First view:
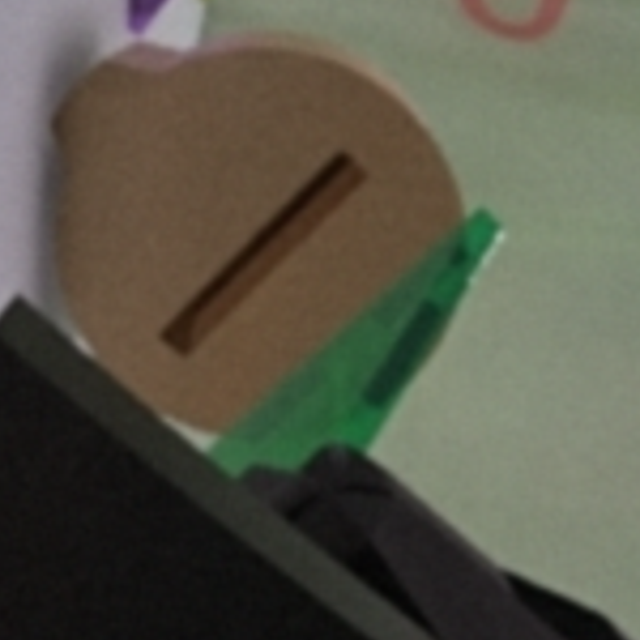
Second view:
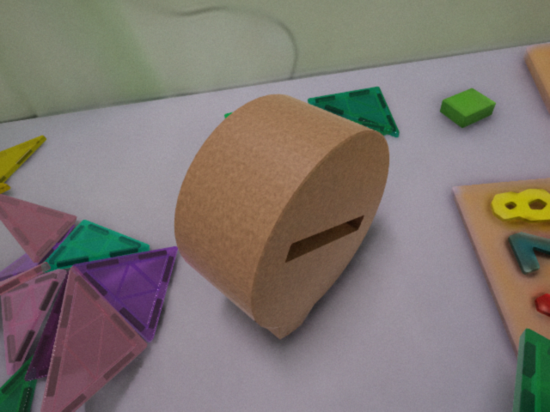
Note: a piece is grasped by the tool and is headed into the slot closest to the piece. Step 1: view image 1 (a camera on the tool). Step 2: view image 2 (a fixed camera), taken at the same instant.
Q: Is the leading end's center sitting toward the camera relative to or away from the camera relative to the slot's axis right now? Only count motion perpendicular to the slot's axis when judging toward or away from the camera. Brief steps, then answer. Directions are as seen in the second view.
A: The second view: leading end at (518, 375), slot at (330, 235)
The first view: leading end at (345, 344), slot at (259, 257)
Let g be the gap along the axis, d the offset away from the second view's camera, and s the offset downward in the second view
s ≈ 8.0 mm
In the second view it looks 80.9 mm out along the axis: 0.94 g + 0.35 d - 0.01 s = 80.9
In the first view it looks 17.9 mm across the axis (right is positive): -0.88 d - 0.47 s = 17.9
Solving: g = 95.3 mm, d = -24.6 mm
So: toward
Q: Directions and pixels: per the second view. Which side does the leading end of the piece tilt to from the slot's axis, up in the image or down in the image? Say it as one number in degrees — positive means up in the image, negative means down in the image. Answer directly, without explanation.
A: -1
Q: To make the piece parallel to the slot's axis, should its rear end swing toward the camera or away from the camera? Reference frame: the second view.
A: toward
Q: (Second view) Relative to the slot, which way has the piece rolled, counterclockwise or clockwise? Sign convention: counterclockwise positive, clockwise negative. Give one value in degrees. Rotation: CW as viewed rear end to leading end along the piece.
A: -1
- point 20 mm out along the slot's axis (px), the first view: (255, 282)
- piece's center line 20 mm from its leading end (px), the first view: (344, 397)
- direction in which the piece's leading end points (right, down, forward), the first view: [0.01, -0.43, 0.90]
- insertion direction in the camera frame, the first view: [-0.03, -0.40, 0.92]
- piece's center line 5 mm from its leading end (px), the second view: (534, 385)
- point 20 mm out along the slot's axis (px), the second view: (362, 255)
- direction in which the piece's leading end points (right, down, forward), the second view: [-0.77, -0.45, 0.46]
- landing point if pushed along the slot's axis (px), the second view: (306, 239)
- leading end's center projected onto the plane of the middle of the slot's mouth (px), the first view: (333, 205)
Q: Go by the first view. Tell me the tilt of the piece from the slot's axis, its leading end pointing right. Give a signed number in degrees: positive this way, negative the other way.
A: 2
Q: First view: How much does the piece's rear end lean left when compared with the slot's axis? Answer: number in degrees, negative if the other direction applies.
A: 2
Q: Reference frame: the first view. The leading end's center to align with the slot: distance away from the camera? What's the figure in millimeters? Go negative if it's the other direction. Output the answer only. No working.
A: 16.3
